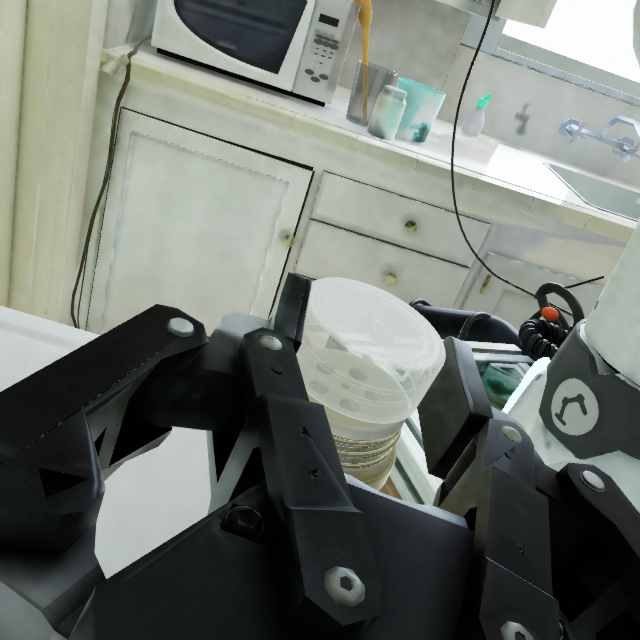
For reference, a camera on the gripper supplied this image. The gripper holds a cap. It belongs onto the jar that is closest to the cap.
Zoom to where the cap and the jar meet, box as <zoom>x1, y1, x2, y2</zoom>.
<zoom>210, 240, 470, 500</zoom>
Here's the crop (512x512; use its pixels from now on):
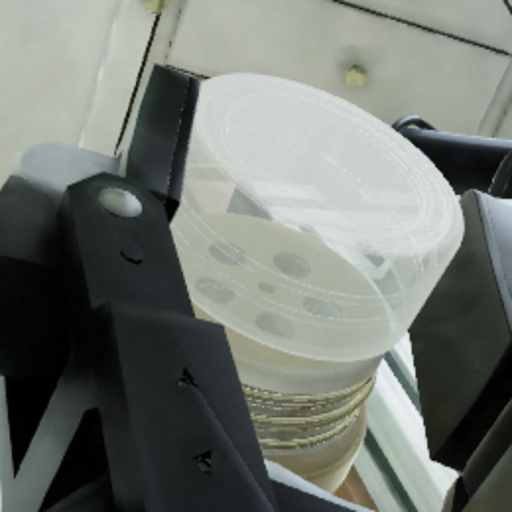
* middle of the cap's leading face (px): (275, 254)
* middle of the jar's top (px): (267, 286)
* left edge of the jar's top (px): (143, 237)
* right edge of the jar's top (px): (393, 335)
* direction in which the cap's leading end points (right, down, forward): [-0.38, 0.79, 0.48]
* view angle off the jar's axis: 57.2°
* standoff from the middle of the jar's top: 5 mm
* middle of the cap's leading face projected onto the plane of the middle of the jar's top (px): (266, 279)
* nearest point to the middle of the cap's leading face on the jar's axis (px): (276, 261)

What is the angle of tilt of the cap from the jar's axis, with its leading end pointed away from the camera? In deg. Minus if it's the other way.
0.4

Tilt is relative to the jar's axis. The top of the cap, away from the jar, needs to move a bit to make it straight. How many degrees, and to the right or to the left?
6.4° to the left

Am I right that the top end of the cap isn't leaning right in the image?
No

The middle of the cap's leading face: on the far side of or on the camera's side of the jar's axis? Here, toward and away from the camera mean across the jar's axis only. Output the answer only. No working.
far side

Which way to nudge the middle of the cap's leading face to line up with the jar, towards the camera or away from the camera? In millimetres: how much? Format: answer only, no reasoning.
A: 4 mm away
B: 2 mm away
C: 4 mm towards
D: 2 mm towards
D
